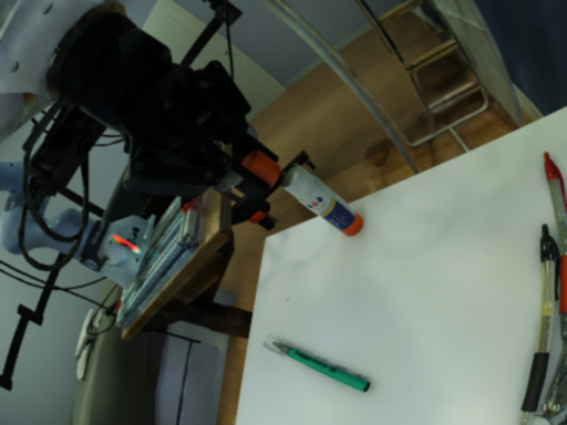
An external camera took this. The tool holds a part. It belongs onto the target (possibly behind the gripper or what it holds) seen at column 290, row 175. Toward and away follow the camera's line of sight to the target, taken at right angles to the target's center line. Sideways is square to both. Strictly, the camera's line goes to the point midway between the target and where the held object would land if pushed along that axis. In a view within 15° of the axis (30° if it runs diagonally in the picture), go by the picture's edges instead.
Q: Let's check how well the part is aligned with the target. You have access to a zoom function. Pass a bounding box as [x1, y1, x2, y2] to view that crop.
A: [210, 120, 330, 240]
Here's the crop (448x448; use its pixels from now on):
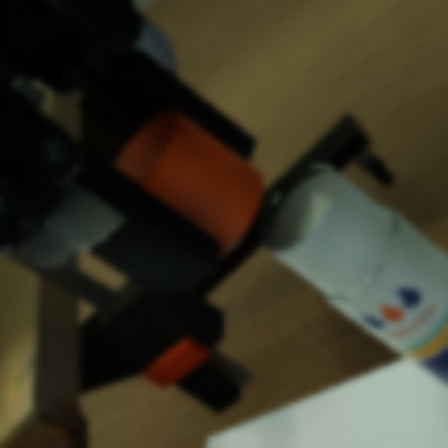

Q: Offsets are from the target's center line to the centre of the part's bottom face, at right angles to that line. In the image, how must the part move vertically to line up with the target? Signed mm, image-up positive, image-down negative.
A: +12 mm

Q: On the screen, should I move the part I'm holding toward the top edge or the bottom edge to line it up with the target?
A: top

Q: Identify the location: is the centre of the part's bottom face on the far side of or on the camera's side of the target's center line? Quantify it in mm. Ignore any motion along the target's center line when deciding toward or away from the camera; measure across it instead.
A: 6 mm to the far side

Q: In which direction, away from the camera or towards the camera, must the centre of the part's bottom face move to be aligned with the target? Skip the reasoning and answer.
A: Towards
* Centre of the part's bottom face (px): (223, 219)
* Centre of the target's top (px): (298, 207)
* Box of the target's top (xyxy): [261, 165, 337, 251]
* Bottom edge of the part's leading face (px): (188, 267)
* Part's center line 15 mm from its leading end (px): (172, 183)
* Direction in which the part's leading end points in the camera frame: [0.73, 0.47, 0.50]
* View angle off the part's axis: 66.6°
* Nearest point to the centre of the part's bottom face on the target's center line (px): (265, 183)
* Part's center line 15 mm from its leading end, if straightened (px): (173, 183)
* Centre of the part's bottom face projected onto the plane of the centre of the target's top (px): (256, 242)
